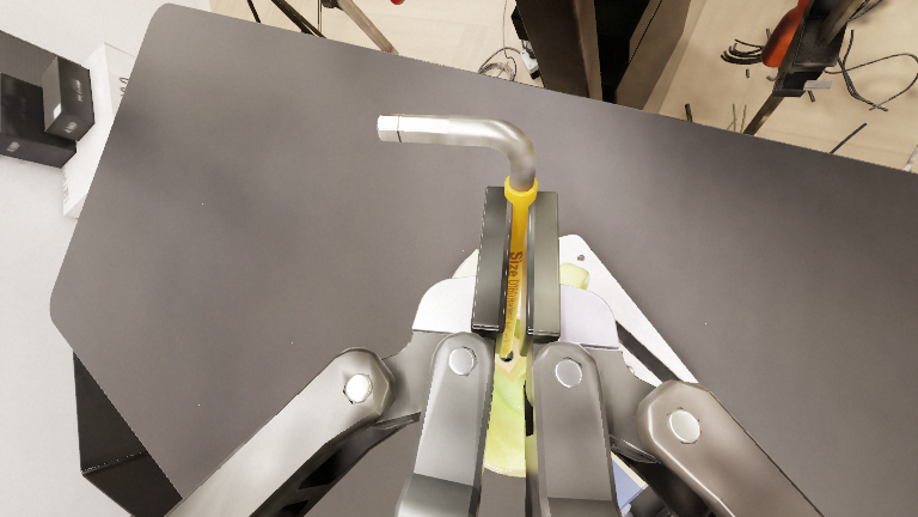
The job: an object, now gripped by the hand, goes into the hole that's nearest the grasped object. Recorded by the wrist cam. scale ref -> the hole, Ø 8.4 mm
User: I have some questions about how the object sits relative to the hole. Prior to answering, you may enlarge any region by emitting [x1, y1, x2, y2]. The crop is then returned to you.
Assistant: [440, 290, 560, 410]
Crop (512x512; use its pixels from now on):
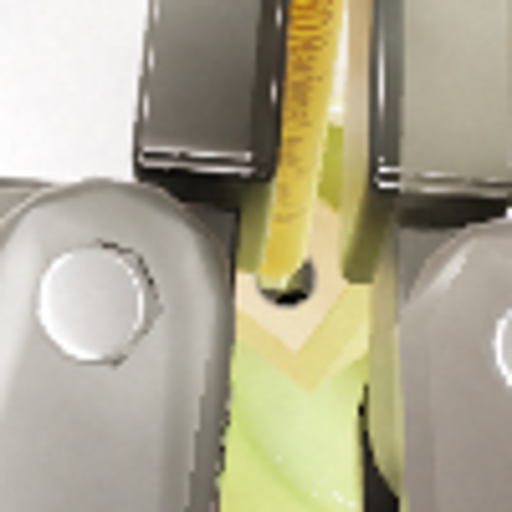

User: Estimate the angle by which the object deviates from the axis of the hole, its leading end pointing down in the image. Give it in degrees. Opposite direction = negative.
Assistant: 0.6

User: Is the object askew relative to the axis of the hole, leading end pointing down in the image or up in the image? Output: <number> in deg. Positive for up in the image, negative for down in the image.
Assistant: -0.6

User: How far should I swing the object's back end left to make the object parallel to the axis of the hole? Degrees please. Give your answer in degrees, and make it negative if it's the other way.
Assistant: 6.2

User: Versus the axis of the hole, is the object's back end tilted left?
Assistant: No

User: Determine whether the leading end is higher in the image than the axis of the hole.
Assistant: No

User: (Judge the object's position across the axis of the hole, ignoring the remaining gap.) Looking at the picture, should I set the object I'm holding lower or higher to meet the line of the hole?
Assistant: higher

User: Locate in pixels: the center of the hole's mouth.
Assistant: (285, 277)

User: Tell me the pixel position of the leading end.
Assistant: (273, 273)

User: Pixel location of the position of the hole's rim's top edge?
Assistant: (283, 248)

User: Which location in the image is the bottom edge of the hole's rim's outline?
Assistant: (287, 306)

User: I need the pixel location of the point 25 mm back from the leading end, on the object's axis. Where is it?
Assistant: (278, 215)

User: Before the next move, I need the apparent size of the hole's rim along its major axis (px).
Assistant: 59 px

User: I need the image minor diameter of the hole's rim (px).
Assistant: 57 px

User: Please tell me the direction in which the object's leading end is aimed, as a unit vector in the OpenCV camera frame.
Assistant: [0.08, 0.51, 0.86]

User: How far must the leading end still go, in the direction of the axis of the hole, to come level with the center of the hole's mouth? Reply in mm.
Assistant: Unclear from this far: probably 12 to 36 mm. A closer look would help.

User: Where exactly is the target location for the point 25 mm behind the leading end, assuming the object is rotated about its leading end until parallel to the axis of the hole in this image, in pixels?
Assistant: (256, 217)

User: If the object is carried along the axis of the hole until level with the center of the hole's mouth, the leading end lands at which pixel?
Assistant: (284, 312)

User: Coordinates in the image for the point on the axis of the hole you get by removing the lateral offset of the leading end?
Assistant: (273, 235)

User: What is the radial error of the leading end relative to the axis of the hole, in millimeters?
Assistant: 5.1 mm
